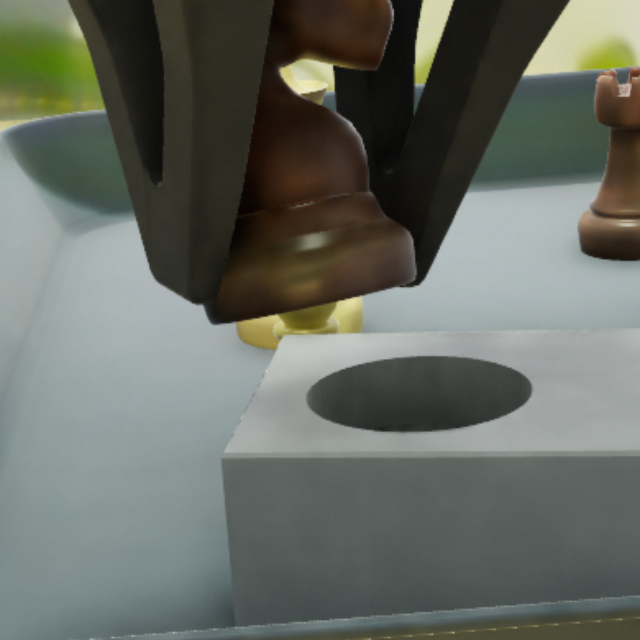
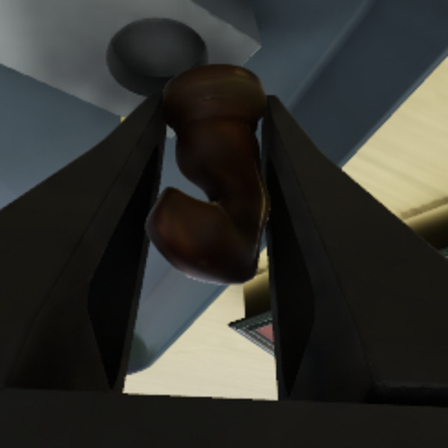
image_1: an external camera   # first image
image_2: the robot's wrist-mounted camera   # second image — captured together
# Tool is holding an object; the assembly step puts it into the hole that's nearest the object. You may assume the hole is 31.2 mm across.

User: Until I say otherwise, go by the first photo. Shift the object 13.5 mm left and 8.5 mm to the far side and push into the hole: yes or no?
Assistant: No. That move goes the wrong way. Swing the object's tail end 9° right and 14° to the near side, pivoting on its leading end. Shift the object 13.5 mm right and 8.5 mm to the far side. Then guide it straight in.
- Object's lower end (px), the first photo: (313, 302)
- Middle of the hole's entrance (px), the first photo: (418, 391)
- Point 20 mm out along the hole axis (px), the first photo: (411, 252)
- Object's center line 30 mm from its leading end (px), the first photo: (264, 77)
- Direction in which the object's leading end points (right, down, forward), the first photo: [0.21, 0.97, 0.08]
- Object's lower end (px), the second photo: (213, 91)
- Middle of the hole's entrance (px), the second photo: (158, 60)
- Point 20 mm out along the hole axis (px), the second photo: (155, 105)
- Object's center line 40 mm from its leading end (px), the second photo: (228, 248)
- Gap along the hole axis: 16.2 mm
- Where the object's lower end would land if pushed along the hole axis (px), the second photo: (209, 56)
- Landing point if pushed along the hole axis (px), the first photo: (320, 418)
